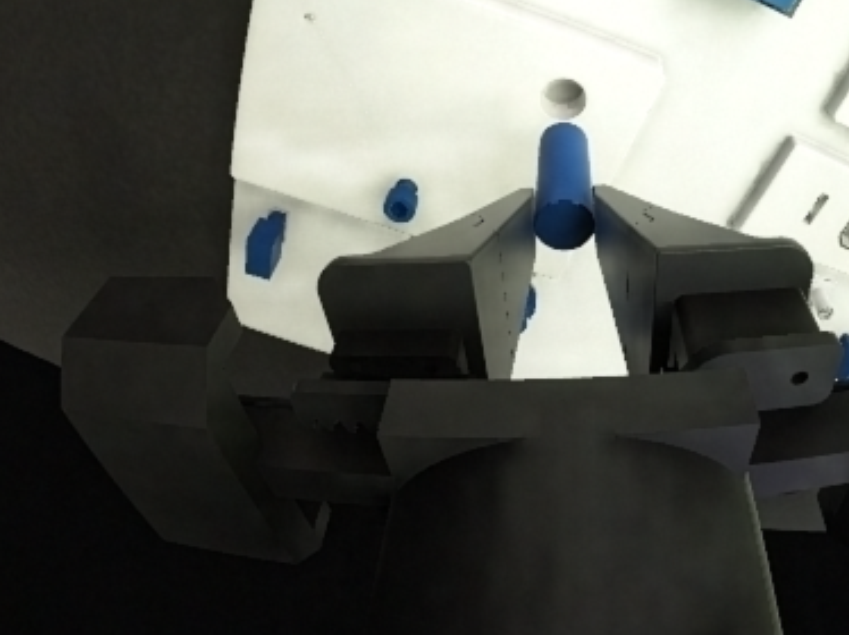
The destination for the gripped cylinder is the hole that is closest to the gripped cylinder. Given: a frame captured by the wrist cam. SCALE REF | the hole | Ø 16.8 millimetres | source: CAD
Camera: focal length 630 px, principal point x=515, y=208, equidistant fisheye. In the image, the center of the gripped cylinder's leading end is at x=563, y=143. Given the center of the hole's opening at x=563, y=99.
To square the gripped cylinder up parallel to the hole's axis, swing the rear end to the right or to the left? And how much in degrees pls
1° right

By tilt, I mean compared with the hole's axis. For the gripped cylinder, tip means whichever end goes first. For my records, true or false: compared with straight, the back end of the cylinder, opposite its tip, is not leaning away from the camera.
True

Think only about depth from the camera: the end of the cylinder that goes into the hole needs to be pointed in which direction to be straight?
Toward the camera

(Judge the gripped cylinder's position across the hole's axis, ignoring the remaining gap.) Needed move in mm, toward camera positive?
3.8 mm

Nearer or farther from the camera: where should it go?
nearer
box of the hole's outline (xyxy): [539, 78, 586, 120]
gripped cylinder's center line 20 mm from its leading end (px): x=564, y=173
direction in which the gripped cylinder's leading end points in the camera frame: [0.06, -0.53, 0.85]
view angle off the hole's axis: 26°
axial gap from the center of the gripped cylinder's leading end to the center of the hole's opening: 0.0254 m
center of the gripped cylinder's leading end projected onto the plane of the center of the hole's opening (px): x=562, y=109
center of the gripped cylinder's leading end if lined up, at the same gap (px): x=564, y=133
